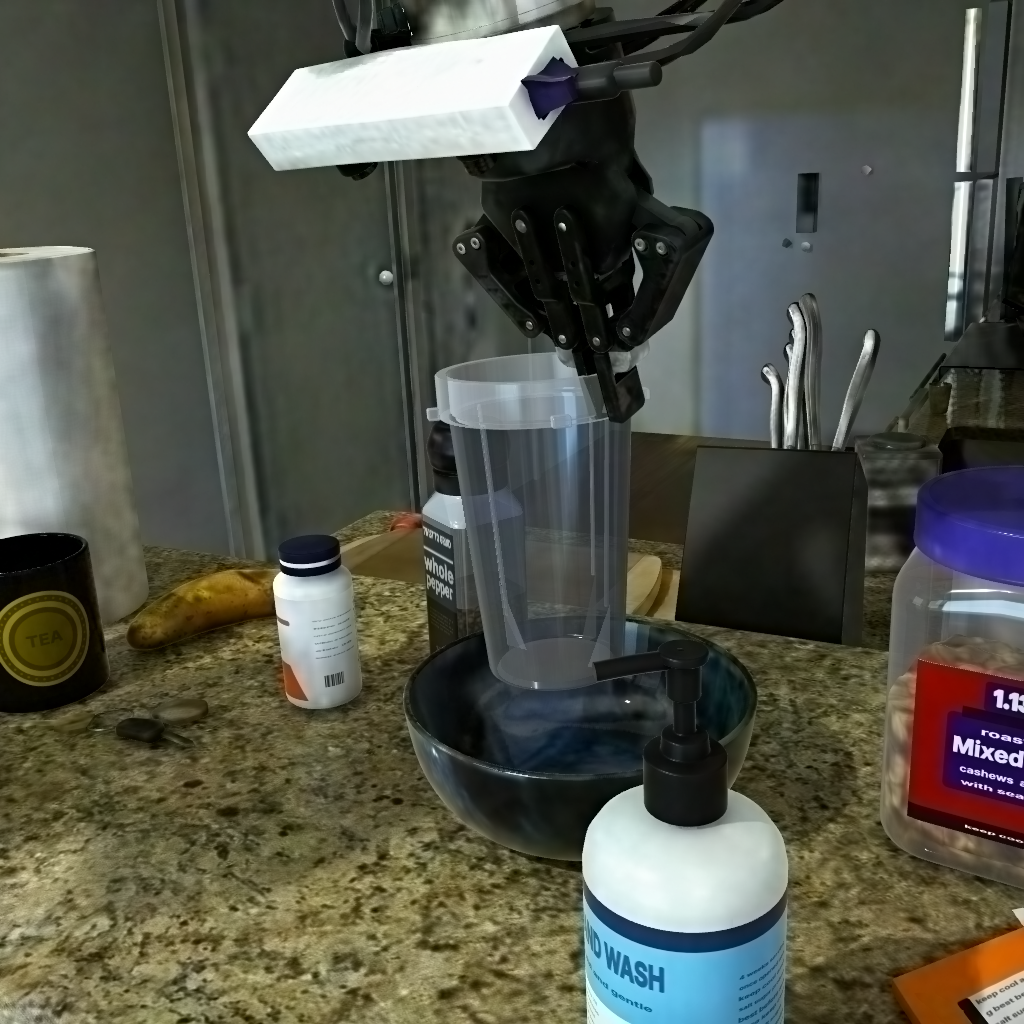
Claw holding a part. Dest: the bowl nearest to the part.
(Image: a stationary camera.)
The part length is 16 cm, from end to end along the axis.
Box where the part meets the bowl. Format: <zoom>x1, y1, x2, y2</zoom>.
<zoom>320, 340, 950, 970</zoom>
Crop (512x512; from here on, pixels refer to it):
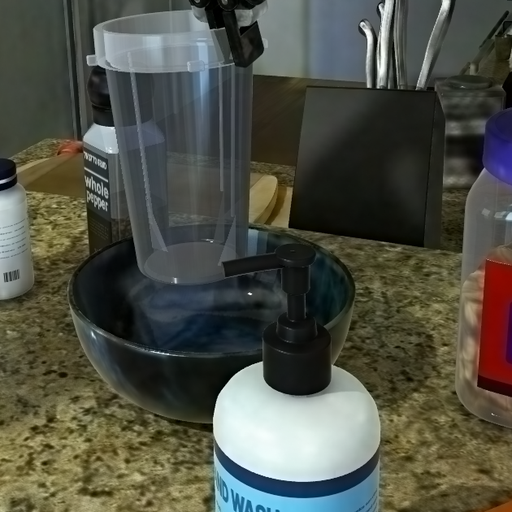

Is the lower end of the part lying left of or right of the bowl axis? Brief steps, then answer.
Lower end at [192, 263], bowl at [208, 280]
Gap along the axis ≈ 3.8 mm
Pushed straight in, it lands at [192, 268]
Its miss has a component of 15.7 px left
Scale that way ≈ 1.53 px/mm
Offset = 15.7 / 1.53 = 10.3 mm
=> left

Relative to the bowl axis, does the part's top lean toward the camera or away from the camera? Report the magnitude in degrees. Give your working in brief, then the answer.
If it were straight, the part would be seen about 64° from end-on
It's seen about 67° from end-on
Its top leans 67 - 64 = 3° away from the camera, so its lower end points toward the camera
=> away, 3°

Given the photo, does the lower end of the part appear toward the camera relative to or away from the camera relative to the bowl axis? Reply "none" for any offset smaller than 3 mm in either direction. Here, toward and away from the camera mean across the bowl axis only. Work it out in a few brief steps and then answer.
Lower end at [192, 263], bowl at [208, 280]
Gap along the axis ≈ 3.8 mm
Pushed straight in, it lands at [192, 268]
Its miss has a component of 12.4 px away from the camera
Scale that way ≈ 0.69 px/mm
Offset = 12.4 / 0.69 = 18.0 mm
=> away

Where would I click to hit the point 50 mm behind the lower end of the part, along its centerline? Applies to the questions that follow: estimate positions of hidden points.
[187, 191]

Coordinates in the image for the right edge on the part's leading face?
[246, 260]

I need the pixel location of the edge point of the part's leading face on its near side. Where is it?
[192, 286]

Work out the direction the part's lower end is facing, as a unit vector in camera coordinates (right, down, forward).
[0.07, 0.96, 0.26]
